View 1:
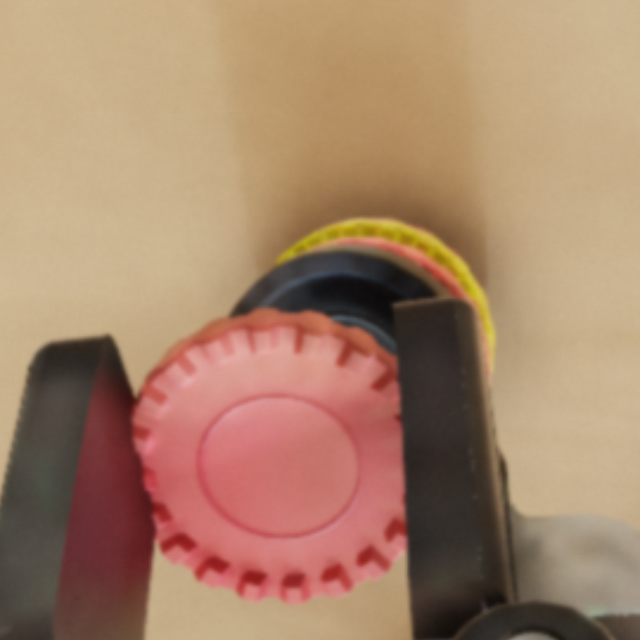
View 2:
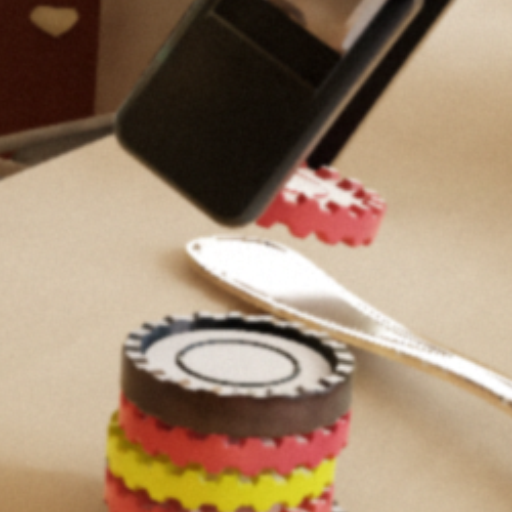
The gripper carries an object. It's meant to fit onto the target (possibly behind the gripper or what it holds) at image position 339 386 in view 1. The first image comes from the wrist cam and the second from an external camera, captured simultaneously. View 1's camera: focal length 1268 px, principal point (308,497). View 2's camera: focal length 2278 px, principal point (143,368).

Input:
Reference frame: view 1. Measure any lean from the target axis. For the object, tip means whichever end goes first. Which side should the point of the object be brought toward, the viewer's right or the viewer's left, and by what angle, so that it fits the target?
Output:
The viewer's right, 11°

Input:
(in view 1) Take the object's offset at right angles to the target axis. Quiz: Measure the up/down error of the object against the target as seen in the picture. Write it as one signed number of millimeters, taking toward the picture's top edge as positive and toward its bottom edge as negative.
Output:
-1.5 mm

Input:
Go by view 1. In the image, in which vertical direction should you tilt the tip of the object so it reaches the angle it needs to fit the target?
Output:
Down

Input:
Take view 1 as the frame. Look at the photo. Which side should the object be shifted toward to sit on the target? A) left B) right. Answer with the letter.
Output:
B

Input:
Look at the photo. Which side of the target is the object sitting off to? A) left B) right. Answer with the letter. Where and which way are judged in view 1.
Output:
A
